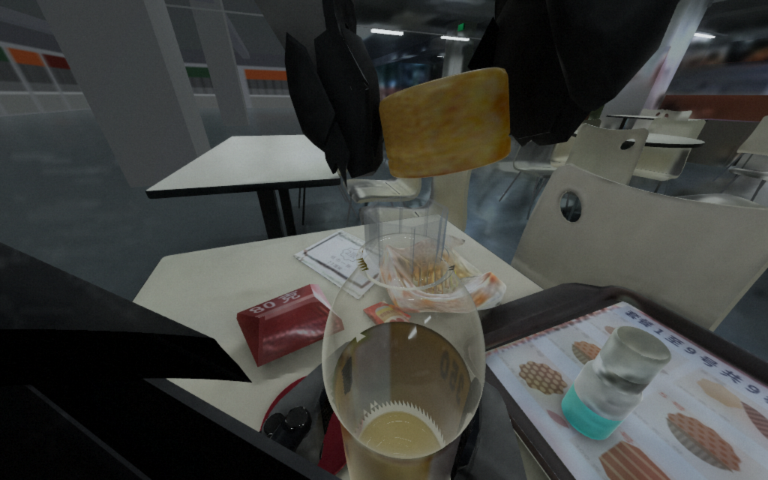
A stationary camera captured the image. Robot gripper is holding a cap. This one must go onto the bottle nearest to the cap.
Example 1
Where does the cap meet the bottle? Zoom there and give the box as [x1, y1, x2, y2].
[270, 50, 540, 320]
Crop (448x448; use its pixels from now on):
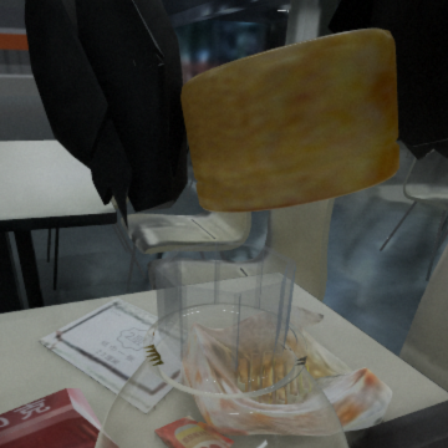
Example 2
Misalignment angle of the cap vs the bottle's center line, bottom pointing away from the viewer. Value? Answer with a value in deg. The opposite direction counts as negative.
-4
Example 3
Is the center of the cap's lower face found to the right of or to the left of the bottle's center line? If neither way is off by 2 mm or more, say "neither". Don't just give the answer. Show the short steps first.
Bottom at [293, 186], bottle at [226, 264]
Gap along the axis ≈ 12.6 mm
Pushed straight on, it lands at [284, 263]
Its miss has a component of 57.6 px to the right
Scale that way ≈ 6.01 px/mm
Offset = 57.6 / 6.01 = 9.6 mm
So: Right
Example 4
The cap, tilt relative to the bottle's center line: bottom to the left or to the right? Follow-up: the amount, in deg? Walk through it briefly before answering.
Bottom at [293, 186]
10 mm back along its center line: [285, 116]
If it were straight, that would be at [301, 114]
The difference has a component of 15.8 px to the left
At about 7.18 px/mm, that's 15.8 / 7.18 = 2.2 mm
Its rear end leans asin(2.2 / 10) = 13° that way, so its bottom points to the right
So: Right, 13°
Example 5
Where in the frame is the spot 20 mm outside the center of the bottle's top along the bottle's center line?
[231, 135]
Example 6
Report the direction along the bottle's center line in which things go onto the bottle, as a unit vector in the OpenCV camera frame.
[0.00, 0.87, 0.50]
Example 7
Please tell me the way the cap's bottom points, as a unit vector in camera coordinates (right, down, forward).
[0.21, 0.89, 0.40]
